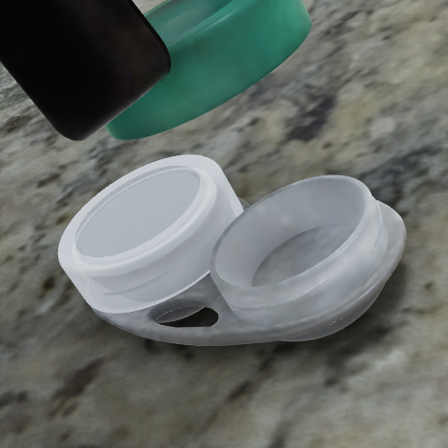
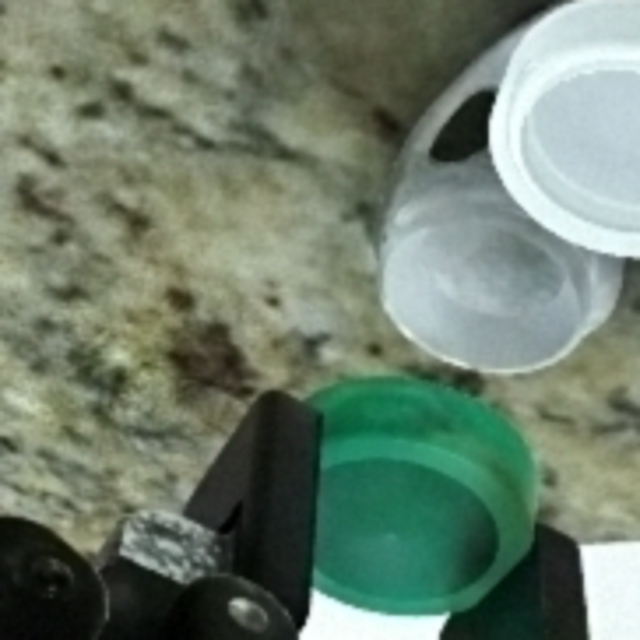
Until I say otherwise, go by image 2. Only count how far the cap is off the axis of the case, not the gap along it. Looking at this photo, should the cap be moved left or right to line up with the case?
It should be moved right.
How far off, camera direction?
2.2 mm too far from the camera.
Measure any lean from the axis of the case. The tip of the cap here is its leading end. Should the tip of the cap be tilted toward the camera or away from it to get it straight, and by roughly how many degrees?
Toward the camera, 5°
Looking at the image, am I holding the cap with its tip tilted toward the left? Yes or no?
Yes
